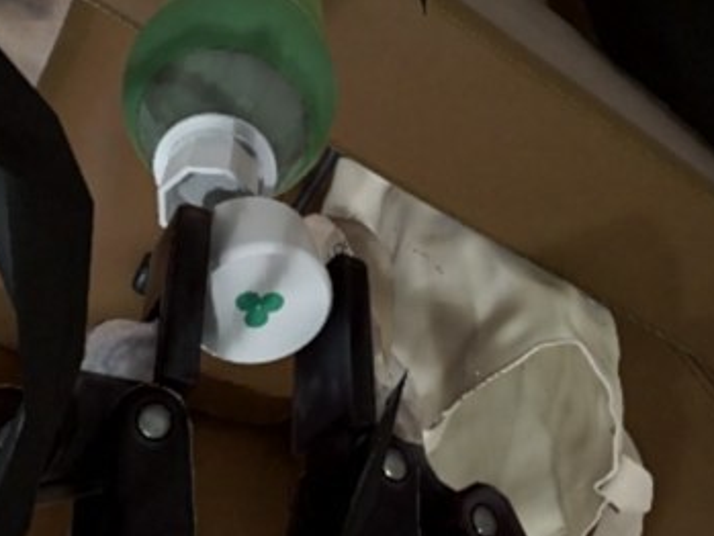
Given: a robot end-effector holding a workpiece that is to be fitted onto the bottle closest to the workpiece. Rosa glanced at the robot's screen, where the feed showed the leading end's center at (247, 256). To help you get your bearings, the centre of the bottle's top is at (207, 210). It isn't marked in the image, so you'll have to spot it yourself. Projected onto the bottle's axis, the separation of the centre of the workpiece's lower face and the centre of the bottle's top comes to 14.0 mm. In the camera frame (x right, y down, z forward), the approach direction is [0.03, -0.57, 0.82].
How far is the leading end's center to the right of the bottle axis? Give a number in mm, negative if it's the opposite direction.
10

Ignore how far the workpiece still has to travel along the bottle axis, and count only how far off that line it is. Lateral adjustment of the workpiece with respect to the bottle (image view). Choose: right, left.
Left

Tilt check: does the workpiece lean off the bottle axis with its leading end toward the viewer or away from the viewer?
away

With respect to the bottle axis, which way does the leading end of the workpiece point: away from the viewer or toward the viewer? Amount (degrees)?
3.9° away

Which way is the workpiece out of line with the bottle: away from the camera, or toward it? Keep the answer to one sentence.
It is out of line away from the camera.

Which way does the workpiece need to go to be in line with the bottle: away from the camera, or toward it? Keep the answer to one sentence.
It needs to go toward the camera.

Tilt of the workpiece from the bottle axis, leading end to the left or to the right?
left
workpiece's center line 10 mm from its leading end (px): (253, 283)
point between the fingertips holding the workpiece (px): (255, 255)
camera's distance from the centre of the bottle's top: 15.0 cm
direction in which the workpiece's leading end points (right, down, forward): [-0.16, -0.52, 0.84]
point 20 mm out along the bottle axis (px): (197, 262)
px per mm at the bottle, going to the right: 4.2
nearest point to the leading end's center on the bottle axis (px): (200, 245)
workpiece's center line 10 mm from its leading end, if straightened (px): (244, 285)
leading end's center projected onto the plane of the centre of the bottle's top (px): (250, 220)
